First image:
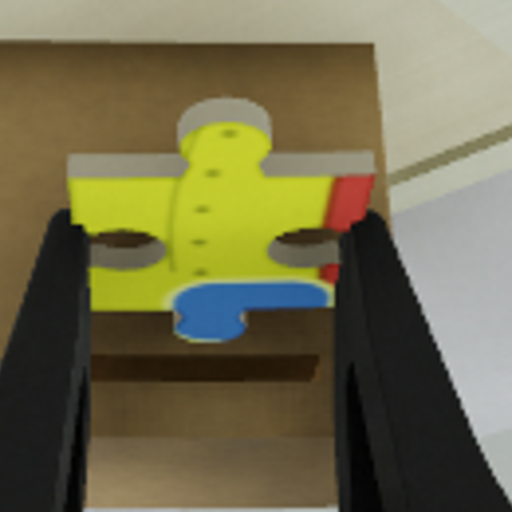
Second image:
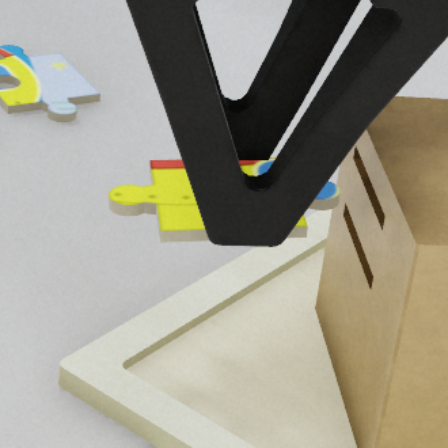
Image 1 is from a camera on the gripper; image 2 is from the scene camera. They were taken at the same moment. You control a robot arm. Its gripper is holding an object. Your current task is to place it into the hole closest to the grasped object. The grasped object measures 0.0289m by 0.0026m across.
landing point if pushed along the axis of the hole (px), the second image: (365, 195)
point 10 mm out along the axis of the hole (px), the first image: (203, 341)
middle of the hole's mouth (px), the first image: (201, 368)
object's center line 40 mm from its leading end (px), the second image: (146, 199)

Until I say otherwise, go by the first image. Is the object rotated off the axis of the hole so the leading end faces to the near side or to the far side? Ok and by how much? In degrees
near side, 4 deg

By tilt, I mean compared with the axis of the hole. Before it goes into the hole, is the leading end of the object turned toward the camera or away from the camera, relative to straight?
toward
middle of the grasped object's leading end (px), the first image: (208, 333)

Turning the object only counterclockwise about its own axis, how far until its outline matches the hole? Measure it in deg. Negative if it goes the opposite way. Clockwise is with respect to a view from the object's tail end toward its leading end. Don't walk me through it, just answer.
-1

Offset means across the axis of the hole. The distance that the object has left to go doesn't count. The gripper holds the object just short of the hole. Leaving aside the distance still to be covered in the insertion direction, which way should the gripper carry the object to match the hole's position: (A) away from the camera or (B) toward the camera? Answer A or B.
B
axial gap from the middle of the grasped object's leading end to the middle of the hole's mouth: 5.6 mm
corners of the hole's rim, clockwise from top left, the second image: (355, 144), (385, 216), (382, 231), (353, 158)
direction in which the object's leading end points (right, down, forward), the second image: [0.98, -0.02, 0.21]
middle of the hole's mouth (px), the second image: (368, 186)
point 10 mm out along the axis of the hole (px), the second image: (321, 184)
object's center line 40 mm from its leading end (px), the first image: (223, 155)
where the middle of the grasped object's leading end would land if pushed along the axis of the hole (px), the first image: (206, 348)
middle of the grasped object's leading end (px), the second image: (339, 194)
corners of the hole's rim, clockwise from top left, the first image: (80, 354), (321, 354), (322, 380), (79, 380)
